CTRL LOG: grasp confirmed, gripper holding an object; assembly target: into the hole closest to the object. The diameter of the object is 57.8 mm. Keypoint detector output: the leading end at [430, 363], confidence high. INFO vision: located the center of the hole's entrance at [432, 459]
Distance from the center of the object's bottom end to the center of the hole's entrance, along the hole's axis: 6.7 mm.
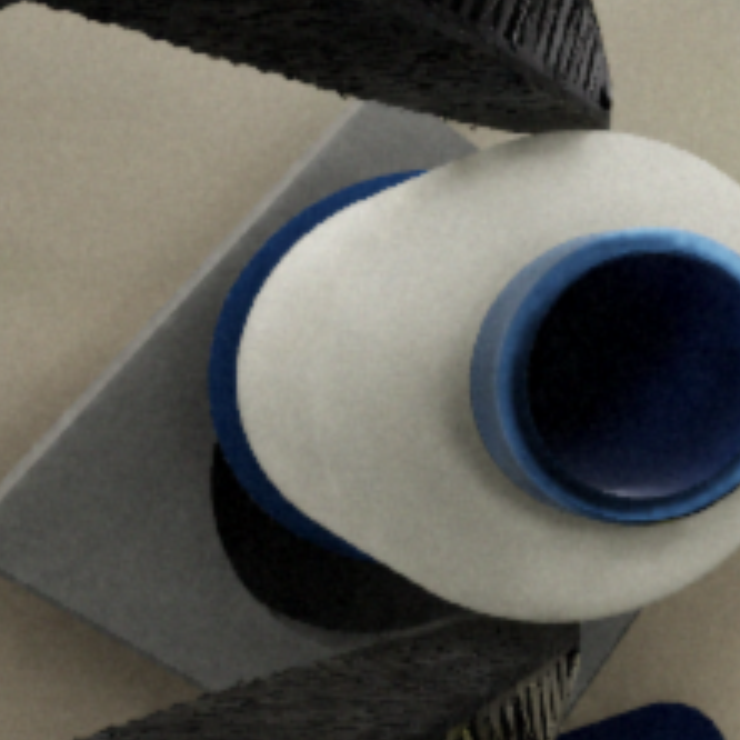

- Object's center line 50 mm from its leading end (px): [505, 365]
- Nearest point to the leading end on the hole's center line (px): [442, 461]
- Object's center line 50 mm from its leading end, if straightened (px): [512, 366]
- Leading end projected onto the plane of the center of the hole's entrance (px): [420, 363]

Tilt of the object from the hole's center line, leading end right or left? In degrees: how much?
Right, 1 degree

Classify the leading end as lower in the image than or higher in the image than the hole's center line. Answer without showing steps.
Higher

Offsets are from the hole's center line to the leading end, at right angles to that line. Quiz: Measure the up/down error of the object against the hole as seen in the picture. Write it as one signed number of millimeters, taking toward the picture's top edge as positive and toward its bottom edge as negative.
+14.5 mm
